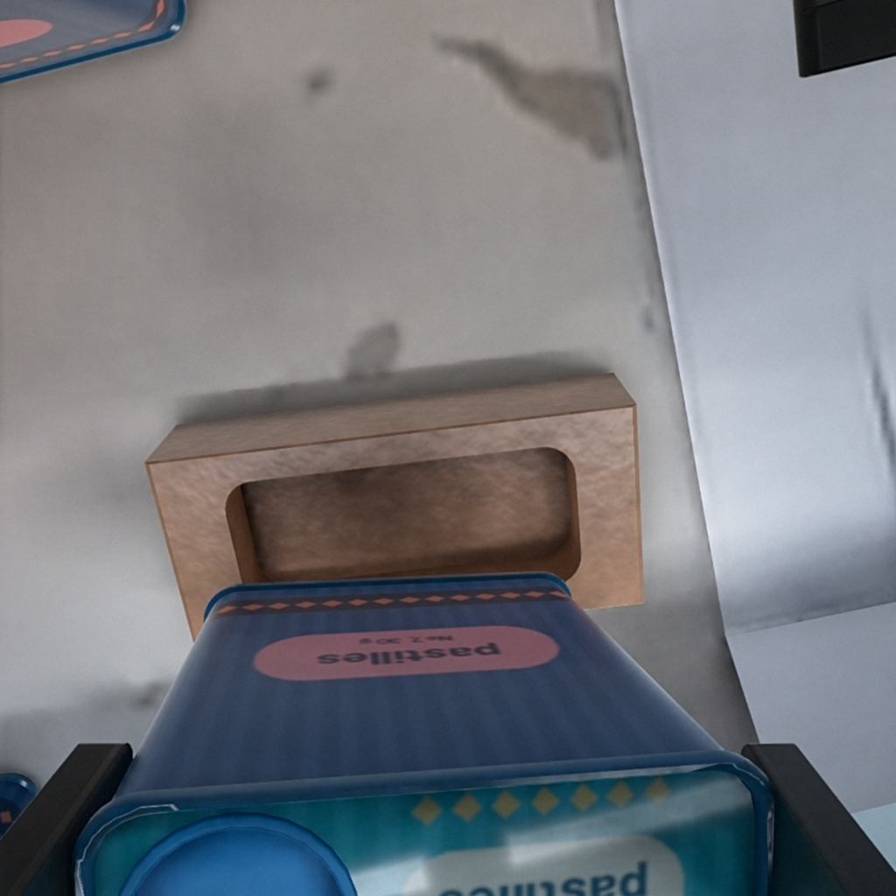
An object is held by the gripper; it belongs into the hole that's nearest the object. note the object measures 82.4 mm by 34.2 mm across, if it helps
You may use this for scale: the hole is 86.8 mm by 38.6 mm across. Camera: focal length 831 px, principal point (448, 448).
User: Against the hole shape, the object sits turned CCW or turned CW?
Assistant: CW
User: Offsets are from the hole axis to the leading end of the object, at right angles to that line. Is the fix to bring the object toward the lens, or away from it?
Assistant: Toward the lens, 16 mm.
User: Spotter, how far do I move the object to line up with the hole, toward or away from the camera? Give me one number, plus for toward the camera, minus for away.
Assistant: +16 mm
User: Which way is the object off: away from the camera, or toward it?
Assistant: away
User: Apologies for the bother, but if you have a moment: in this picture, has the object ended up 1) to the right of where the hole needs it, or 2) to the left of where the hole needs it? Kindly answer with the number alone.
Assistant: 2
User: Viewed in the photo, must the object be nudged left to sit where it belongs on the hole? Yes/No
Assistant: No
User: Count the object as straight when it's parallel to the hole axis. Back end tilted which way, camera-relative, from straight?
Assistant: Toward the camera.
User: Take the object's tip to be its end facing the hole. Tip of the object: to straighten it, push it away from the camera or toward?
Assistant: Toward
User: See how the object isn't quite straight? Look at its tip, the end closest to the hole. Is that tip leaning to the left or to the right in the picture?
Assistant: Left
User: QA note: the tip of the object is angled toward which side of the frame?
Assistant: Left
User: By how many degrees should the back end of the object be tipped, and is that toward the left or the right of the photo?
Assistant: 5.2°, toward the left.
